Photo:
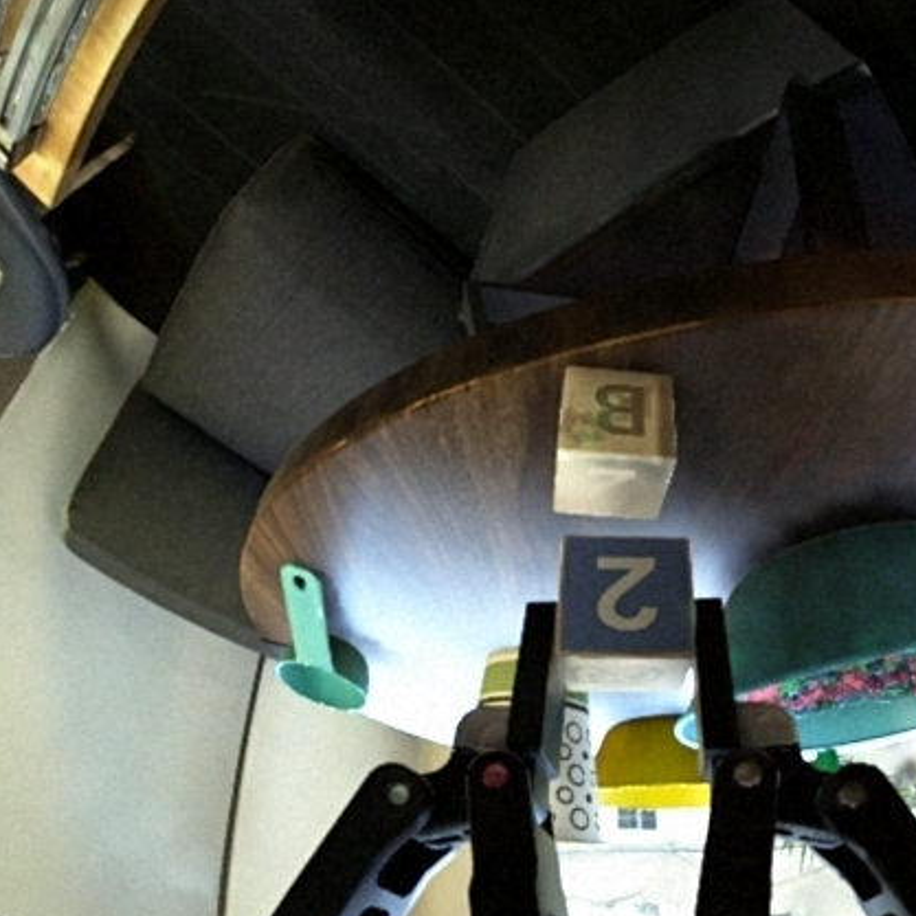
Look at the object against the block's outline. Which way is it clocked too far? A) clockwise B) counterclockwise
B

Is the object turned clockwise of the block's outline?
No.

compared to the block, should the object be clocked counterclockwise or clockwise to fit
clockwise

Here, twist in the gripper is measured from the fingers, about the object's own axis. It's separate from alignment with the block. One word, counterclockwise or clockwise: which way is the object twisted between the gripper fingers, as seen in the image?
clockwise

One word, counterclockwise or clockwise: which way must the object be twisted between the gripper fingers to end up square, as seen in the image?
counterclockwise

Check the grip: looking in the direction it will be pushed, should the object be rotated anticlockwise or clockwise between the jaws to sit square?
It should be rotated anticlockwise between the jaws.

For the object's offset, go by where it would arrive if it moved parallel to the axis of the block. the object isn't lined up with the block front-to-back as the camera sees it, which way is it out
back, away from the camera

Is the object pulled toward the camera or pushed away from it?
pushed

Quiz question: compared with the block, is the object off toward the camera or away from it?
Away from it

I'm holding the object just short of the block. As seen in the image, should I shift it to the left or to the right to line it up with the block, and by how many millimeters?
To the left, 3.4 mm
